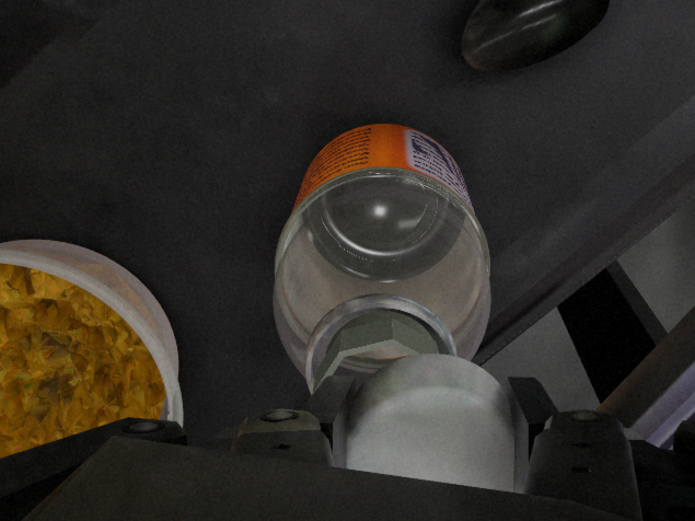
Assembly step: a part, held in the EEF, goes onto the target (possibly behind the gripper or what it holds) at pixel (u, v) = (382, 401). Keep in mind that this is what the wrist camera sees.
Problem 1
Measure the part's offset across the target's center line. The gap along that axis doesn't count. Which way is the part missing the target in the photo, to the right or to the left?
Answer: It's missing it to the right.
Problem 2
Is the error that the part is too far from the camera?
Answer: Yes
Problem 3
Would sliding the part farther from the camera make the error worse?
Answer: Yes
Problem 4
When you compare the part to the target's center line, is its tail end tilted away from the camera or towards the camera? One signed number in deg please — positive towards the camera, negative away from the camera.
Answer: 0
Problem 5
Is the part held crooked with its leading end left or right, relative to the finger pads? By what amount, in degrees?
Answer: 1° left
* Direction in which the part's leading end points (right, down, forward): [-0.05, -0.28, 0.96]
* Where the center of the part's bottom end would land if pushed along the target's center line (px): (428, 407)
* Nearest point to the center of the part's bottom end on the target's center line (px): (381, 424)
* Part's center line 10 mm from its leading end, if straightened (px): (432, 459)
